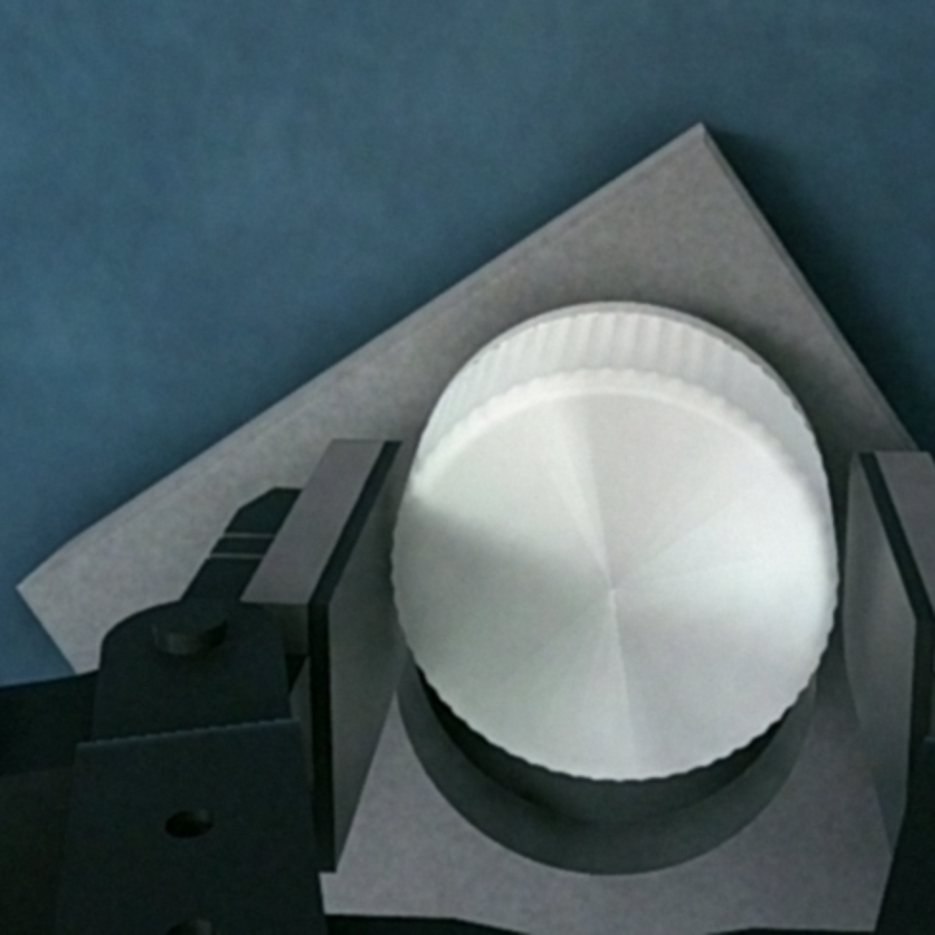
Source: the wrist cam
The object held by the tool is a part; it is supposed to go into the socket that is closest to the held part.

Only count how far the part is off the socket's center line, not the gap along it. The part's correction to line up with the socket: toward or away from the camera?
Away
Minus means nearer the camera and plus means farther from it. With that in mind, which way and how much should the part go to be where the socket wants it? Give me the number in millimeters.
+20 mm
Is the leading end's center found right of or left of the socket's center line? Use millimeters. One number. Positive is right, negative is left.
0
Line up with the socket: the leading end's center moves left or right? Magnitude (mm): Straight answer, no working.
0 mm
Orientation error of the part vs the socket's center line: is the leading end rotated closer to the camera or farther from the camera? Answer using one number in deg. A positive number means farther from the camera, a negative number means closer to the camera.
-9
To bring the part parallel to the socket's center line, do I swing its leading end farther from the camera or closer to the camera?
Farther
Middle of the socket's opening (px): [603, 672]
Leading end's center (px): [620, 497]
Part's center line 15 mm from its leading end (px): [615, 568]
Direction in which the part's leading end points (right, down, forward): [0.04, -0.25, 0.97]
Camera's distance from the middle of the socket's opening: 17.6 cm
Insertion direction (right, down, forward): [0.04, -0.10, 0.99]
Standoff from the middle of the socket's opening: 5 mm
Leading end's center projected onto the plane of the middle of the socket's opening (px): [621, 482]
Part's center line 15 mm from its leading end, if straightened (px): [616, 544]
